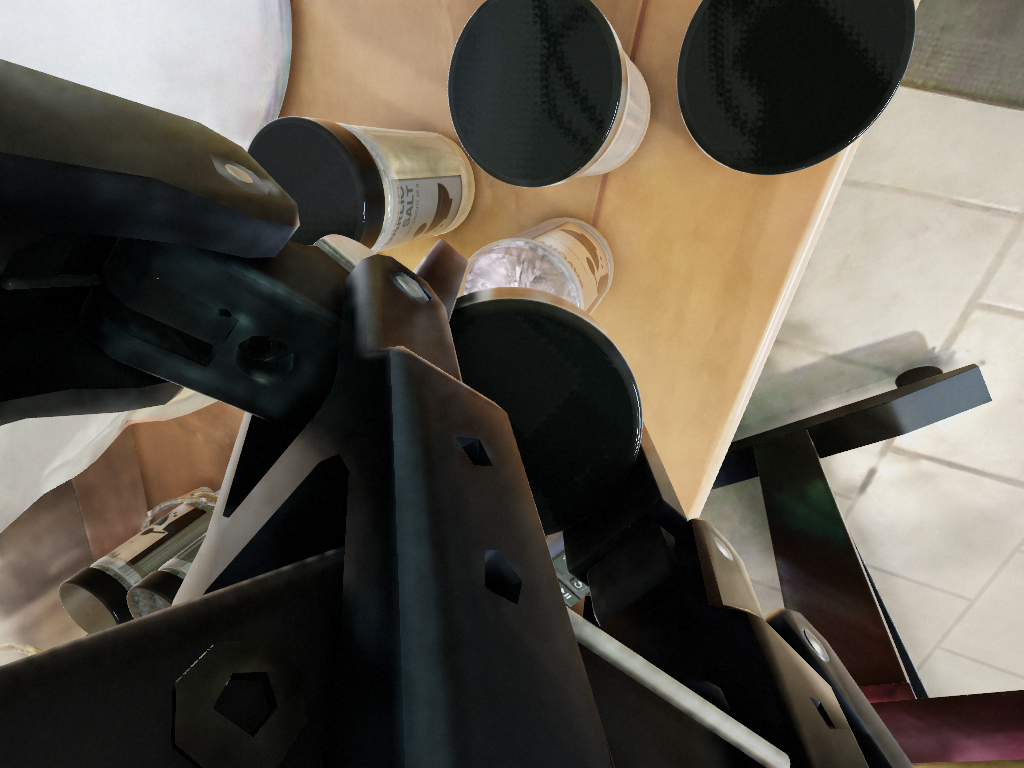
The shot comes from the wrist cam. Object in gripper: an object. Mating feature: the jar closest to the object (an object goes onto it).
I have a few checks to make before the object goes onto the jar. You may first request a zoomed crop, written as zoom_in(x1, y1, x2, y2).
zoom_in(210, 180, 780, 750)
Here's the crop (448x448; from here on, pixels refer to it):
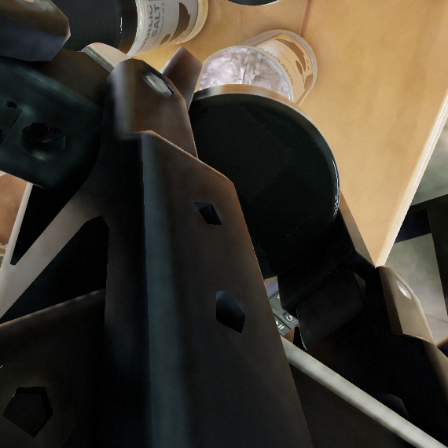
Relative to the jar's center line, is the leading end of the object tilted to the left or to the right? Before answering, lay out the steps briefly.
Leading end at (236, 177)
10 mm back along its center line: (236, 194)
If it were straight, that would be at (221, 195)
The difference has a component of 14.1 px to the right
At about 4.35 px/mm, that's 14.1 / 4.35 = 3.2 mm
Its rear end leans asin(3.2 / 10) = 19° that way, so its leading end points to the left
Final answer: Left
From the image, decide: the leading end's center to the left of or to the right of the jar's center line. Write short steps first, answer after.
Leading end at (236, 177), jar at (238, 101)
Gap along the axis ≈ 70.9 mm
Pushed straight on, it lands at (293, 102)
Its miss has a component of 55.5 px to the right
Scale that way ≈ 2.41 px/mm
Offset = 55.5 / 2.41 = 23.0 mm
Final answer: Right
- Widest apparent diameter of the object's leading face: 187 px
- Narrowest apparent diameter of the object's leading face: 172 px
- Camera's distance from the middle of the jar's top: 16.8 cm
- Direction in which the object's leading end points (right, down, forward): [-0.01, -0.35, 0.94]
